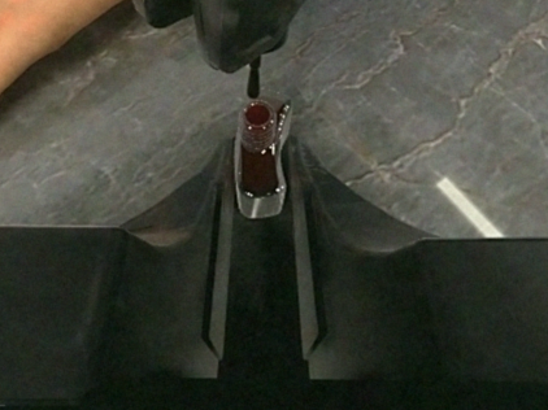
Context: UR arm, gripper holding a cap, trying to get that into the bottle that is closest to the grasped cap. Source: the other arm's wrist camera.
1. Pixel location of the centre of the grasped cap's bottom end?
(253,95)
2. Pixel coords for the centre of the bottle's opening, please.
(257,114)
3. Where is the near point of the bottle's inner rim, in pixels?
(258,125)
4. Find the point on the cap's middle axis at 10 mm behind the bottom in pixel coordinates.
(254,72)
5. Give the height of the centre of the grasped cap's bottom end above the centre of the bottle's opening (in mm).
8.8
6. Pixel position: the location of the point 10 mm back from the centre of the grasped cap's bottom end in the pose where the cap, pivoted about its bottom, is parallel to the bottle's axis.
(251,74)
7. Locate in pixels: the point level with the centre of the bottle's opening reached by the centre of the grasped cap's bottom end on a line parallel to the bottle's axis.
(254,111)
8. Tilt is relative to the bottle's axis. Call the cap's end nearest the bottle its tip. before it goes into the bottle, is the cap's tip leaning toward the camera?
yes
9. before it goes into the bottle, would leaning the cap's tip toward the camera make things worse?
yes
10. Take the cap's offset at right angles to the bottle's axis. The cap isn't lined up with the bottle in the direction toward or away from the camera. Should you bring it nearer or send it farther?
Nearer
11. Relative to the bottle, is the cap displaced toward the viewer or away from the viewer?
Away from the viewer
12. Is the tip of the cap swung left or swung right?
It's swung left.
